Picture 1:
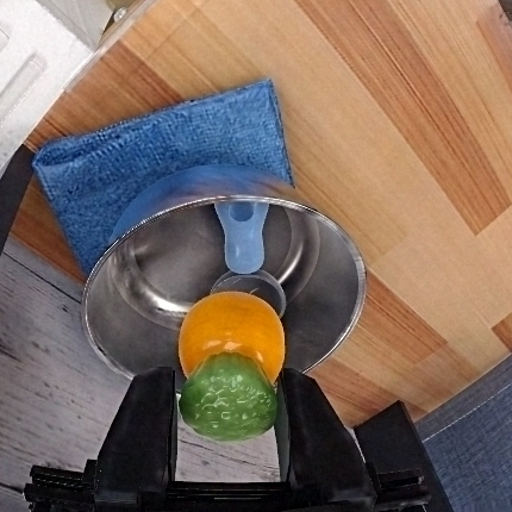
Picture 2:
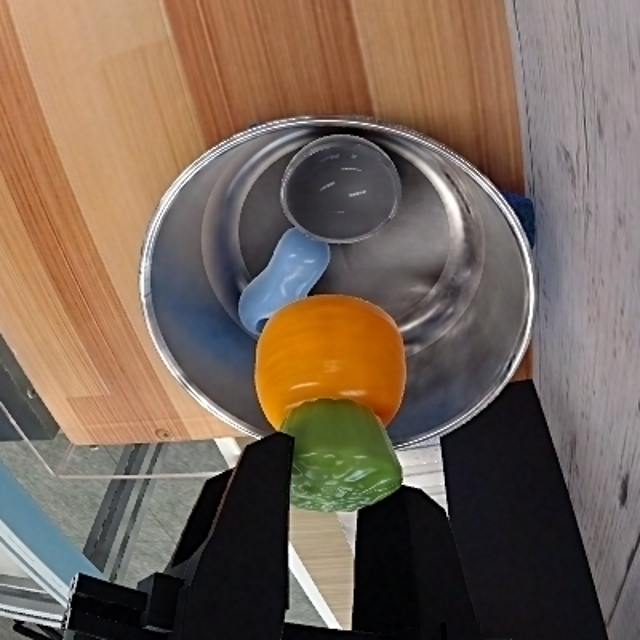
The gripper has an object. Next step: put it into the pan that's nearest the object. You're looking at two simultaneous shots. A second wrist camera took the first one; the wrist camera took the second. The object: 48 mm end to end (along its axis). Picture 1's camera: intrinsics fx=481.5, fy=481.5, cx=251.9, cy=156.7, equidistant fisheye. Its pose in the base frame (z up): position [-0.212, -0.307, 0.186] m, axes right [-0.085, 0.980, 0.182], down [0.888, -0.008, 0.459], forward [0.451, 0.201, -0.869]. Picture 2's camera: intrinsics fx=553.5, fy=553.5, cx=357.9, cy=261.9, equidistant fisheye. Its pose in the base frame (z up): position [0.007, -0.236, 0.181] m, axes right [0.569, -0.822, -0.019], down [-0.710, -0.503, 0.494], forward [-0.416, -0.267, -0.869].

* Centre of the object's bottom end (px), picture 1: (232, 327)
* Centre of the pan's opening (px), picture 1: (230, 317)
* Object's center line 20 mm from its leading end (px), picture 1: (231, 361)
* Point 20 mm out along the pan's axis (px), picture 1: (238, 356)
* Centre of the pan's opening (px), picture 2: (333, 319)
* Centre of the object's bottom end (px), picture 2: (330, 334)
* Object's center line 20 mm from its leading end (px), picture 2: (330, 396)
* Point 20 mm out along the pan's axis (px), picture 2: (328, 365)
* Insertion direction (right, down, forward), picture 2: [0.02, -0.49, 0.87]
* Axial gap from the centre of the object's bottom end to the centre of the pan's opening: 6 mm
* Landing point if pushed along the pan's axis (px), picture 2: (331, 322)
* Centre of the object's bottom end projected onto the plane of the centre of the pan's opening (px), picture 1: (230, 316)
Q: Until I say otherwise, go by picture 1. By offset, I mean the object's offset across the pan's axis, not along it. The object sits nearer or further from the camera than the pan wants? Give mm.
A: Nearer, 1 mm.
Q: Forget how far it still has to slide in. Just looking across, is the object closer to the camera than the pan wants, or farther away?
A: closer
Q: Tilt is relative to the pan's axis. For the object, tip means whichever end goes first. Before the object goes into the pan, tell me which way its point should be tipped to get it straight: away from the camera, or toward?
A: Toward
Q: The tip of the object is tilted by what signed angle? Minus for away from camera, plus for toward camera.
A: -11.3°
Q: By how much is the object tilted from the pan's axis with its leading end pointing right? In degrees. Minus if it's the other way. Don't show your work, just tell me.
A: 7.8
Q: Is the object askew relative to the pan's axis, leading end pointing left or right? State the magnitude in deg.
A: 7.8 deg right
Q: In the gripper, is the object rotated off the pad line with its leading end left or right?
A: Right
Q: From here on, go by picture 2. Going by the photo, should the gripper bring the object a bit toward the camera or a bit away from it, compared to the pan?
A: A bit toward the camera, 1 mm.
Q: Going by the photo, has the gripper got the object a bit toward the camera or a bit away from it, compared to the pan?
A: A bit away from the camera, 1 mm.
